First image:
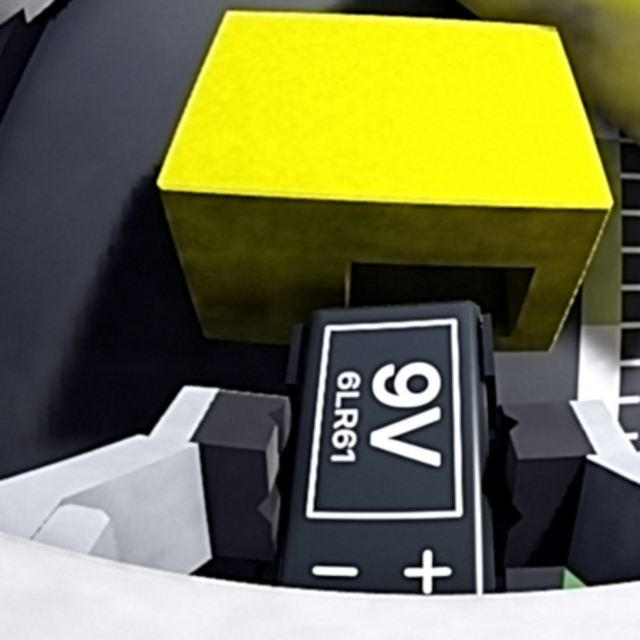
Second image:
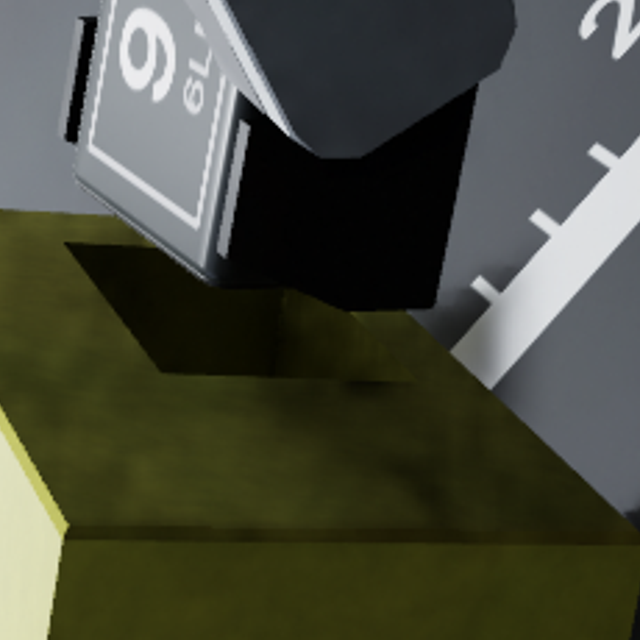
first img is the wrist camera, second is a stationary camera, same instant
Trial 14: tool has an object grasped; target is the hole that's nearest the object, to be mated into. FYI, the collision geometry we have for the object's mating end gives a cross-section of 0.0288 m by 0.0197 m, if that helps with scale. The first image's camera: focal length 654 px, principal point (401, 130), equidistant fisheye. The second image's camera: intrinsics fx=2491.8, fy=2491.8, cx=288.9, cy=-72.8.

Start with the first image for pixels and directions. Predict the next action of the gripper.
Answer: Roll the object 11.3° clockwise, as seen from its tail end. Shift the object 6 mm to the right and 3 mm away from the viewer. Then guide it straight in.
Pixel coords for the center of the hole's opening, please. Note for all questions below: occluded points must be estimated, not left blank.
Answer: (435, 303)
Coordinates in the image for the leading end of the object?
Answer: (400, 330)
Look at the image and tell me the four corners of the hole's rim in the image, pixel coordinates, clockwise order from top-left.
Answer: (345, 261), (535, 267), (511, 337), (346, 333)
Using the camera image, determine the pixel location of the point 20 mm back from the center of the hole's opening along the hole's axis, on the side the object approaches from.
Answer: (438, 409)
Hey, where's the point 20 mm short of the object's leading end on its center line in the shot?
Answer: (397, 445)
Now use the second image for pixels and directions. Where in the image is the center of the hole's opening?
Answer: (232, 308)
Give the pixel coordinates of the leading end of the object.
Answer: (239, 247)
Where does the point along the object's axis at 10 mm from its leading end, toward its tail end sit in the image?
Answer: (261, 127)
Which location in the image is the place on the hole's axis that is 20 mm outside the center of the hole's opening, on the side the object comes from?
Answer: (271, 75)
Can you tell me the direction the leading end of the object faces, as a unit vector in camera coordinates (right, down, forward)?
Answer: [-0.18, 0.97, 0.18]
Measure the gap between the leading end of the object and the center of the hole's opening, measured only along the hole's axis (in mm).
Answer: 7
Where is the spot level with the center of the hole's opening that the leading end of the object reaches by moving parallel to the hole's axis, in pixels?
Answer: (224, 333)
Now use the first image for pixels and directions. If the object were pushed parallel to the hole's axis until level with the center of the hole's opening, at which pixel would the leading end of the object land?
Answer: (401, 293)
